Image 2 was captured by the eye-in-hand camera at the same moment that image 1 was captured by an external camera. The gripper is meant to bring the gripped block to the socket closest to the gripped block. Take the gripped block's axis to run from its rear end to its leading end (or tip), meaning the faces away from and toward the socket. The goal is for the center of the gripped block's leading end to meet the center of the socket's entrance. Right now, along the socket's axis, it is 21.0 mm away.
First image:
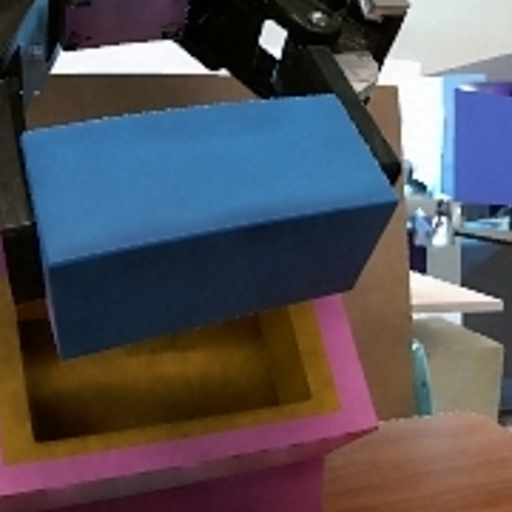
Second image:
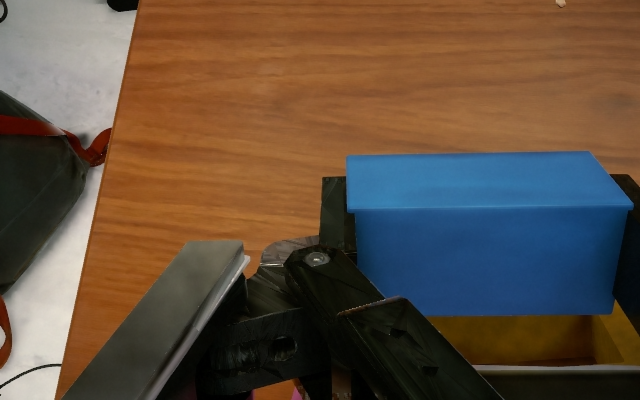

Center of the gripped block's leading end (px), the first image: (192, 263)
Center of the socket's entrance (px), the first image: (167, 348)
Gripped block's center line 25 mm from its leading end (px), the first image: (209, 176)
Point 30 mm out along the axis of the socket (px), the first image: (207, 290)
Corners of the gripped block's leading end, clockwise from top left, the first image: (31, 238), (300, 188), (353, 291), (61, 363)
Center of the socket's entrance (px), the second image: (480, 339)
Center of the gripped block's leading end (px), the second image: (469, 282)
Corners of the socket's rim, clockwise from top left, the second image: (365, 320), (591, 301), (625, 362), (357, 381)
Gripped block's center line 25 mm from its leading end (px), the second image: (477, 190)
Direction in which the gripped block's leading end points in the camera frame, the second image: [0.03, 0.89, 0.45]
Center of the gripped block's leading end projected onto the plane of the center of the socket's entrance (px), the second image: (477, 358)
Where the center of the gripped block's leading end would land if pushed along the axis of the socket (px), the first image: (166, 306)

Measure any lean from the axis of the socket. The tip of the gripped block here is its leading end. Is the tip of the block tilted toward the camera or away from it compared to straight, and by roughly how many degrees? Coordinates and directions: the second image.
Away from the camera, 10°

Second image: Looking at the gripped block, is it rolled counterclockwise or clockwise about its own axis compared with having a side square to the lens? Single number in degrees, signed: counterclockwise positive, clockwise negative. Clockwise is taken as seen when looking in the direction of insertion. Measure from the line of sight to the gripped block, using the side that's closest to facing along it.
+12

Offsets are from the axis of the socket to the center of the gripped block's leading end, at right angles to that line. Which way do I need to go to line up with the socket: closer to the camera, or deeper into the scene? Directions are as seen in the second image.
Deeper into the scene.

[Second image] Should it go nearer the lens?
No

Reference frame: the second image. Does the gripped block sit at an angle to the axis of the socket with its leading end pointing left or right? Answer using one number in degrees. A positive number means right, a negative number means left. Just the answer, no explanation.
-9

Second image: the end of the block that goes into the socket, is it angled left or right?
left

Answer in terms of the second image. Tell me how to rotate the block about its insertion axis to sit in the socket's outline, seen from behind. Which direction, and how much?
Clockwise, 5 degrees

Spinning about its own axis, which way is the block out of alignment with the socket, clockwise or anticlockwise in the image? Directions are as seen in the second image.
It's out anticlockwise.

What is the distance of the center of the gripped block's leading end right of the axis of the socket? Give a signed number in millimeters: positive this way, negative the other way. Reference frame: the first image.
-1

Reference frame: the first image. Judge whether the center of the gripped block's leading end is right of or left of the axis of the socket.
Left
